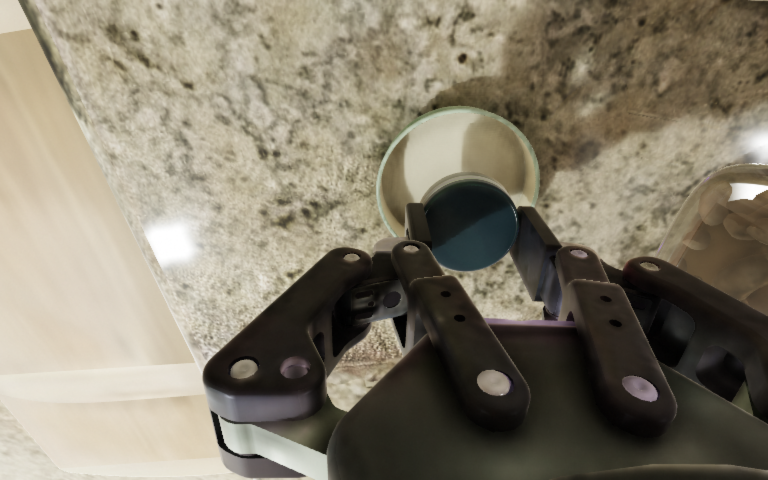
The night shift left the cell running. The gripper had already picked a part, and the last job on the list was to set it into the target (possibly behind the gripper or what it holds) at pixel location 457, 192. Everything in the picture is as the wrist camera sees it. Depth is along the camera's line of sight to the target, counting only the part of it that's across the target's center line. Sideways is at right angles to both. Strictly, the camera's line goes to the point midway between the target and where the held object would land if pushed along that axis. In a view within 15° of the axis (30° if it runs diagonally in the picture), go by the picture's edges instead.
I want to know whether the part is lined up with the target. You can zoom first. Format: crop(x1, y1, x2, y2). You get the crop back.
crop(280, 40, 580, 340)
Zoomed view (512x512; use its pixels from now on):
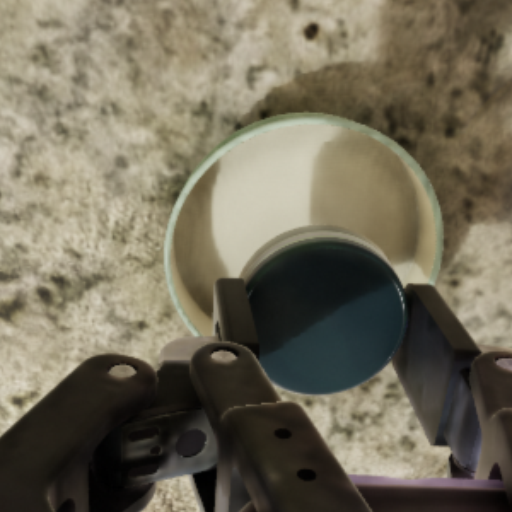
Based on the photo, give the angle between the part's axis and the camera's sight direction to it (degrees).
26
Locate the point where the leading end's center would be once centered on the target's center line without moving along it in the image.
[309, 282]
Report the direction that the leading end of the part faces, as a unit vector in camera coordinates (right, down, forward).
[0.05, -0.47, 0.88]
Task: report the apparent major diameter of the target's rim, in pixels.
271
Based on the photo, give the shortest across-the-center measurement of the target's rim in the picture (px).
243
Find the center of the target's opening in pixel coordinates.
[302, 260]
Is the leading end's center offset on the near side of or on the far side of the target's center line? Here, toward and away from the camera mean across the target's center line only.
far side
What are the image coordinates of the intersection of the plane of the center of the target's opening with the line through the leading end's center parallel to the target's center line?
[306, 278]
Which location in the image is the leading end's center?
[314, 301]
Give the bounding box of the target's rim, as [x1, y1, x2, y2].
[171, 124, 437, 373]
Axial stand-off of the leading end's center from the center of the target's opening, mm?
14.4 mm
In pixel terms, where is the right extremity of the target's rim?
[435, 213]
